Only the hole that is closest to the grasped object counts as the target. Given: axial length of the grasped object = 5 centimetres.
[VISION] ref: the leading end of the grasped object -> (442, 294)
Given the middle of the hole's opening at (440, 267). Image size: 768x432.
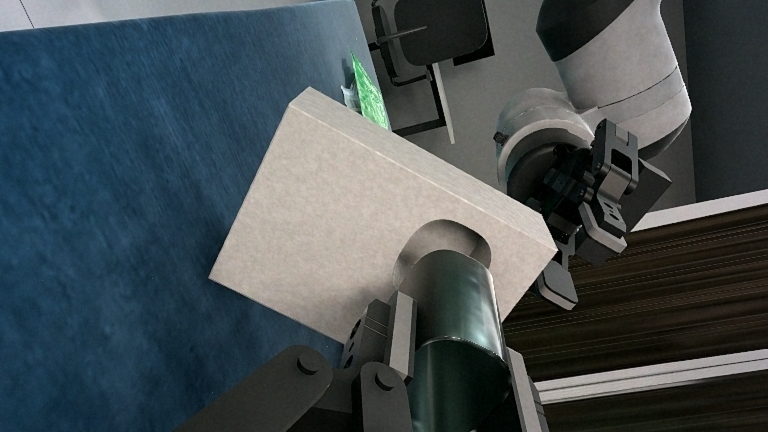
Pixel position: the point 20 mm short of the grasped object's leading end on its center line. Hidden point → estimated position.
(443, 327)
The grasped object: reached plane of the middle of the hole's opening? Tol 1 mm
no
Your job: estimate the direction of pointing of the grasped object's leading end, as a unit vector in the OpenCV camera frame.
[0.09, -0.42, 0.90]
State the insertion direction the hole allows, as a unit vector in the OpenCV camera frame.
[0.08, -0.40, 0.91]
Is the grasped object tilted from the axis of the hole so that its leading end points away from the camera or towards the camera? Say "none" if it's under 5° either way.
none
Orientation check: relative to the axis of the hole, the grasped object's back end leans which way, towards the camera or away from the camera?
away
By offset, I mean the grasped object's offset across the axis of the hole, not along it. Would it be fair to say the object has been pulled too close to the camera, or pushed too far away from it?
pushed
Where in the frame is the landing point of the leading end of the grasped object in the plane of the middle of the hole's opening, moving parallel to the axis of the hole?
(442, 278)
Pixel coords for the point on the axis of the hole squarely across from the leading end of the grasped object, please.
(441, 282)
